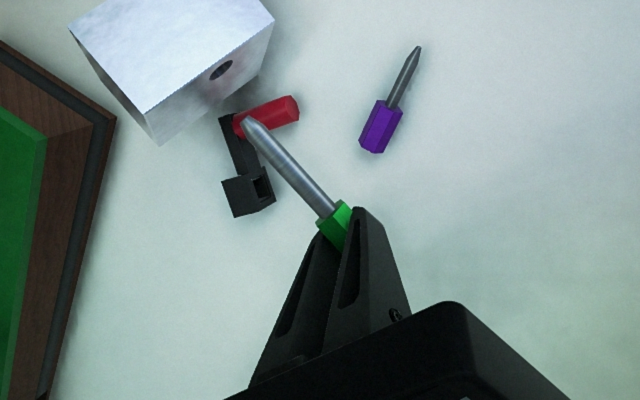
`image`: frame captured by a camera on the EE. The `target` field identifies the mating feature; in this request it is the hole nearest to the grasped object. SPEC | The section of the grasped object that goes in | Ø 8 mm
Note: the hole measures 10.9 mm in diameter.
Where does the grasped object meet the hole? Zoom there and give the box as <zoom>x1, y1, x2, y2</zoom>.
<zoom>130, 30, 300, 200</zoom>
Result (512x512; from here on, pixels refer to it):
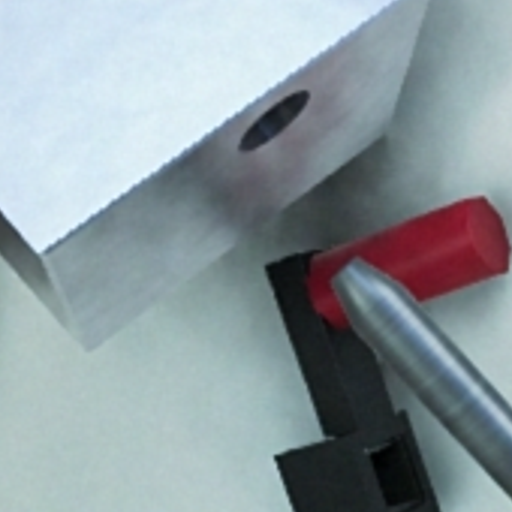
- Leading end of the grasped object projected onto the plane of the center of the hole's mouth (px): (240, 147)
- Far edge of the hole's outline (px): (281, 131)
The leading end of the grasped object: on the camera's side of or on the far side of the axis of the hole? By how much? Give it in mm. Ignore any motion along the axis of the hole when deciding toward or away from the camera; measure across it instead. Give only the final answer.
Camera's side, 1 mm
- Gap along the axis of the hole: 19 mm
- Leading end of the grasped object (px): (342, 268)
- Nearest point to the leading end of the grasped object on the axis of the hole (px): (375, 242)
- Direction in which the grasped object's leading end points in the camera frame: [-0.66, -0.73, -0.18]
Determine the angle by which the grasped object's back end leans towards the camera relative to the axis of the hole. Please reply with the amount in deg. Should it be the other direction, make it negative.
-6
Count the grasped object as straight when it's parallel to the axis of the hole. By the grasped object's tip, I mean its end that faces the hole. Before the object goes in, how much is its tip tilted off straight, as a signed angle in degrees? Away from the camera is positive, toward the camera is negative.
-6°
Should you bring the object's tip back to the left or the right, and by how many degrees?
The right, 2°
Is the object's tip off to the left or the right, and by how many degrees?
The left, 2°
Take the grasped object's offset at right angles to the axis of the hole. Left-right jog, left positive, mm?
-5 mm
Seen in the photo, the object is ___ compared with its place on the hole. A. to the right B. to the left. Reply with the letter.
B
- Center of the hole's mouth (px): (274, 121)
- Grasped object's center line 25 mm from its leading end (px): (482, 421)
